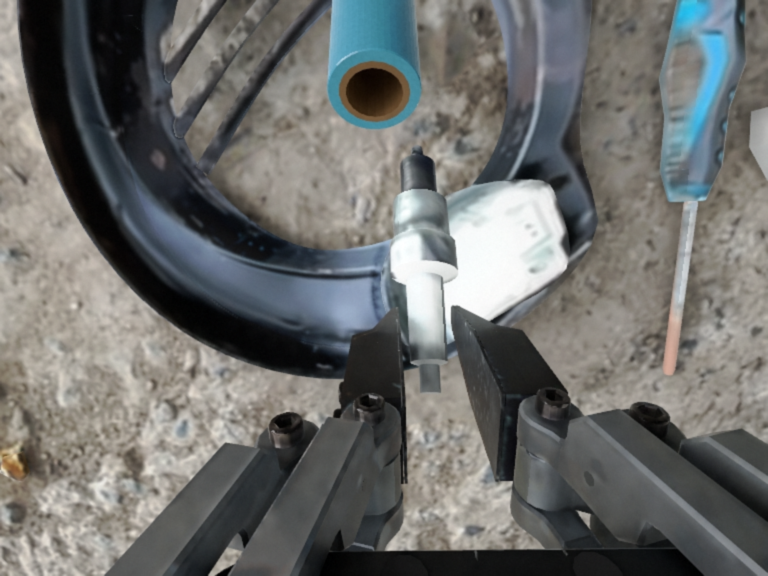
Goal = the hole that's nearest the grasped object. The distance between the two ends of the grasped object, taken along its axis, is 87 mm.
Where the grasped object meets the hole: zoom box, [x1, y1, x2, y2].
[220, 0, 600, 380]
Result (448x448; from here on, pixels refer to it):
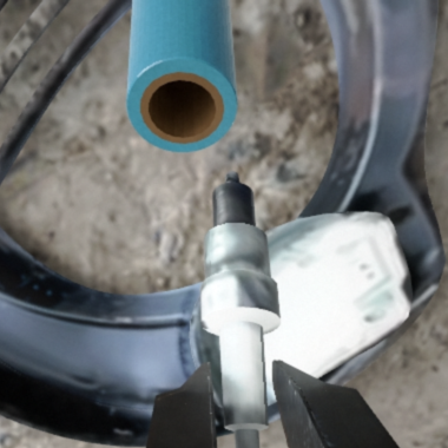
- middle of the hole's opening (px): (182, 110)
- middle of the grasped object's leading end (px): (231, 175)
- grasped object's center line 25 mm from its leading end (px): (236, 245)
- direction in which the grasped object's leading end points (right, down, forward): [-0.02, -0.93, 0.36]
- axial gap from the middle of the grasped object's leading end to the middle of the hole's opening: 30.0 mm
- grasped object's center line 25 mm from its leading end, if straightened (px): (236, 242)
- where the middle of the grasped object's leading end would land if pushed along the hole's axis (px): (227, 105)
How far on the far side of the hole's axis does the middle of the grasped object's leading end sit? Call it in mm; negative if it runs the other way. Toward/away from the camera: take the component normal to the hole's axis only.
-0.9
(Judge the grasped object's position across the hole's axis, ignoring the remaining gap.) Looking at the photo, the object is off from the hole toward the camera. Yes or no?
Yes
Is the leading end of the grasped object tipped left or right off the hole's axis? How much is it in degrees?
0 degrees
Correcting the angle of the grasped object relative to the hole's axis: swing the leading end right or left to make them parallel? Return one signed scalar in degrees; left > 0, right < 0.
0
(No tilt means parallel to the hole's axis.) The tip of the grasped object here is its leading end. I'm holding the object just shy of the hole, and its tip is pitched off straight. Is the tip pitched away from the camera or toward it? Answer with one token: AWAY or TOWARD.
TOWARD
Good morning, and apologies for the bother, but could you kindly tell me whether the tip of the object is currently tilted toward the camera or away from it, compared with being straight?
Toward
